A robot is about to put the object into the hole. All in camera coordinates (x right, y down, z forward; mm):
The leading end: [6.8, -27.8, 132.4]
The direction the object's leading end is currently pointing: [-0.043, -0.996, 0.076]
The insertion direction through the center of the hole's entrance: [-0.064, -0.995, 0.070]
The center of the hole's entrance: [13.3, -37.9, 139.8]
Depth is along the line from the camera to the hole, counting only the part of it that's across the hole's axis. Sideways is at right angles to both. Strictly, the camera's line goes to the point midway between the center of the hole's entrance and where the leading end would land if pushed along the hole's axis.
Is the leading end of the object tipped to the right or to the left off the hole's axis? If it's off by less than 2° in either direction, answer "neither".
neither
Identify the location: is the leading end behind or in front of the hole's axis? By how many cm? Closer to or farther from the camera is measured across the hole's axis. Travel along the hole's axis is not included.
in front, 0.74 cm
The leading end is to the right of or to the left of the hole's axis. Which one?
left
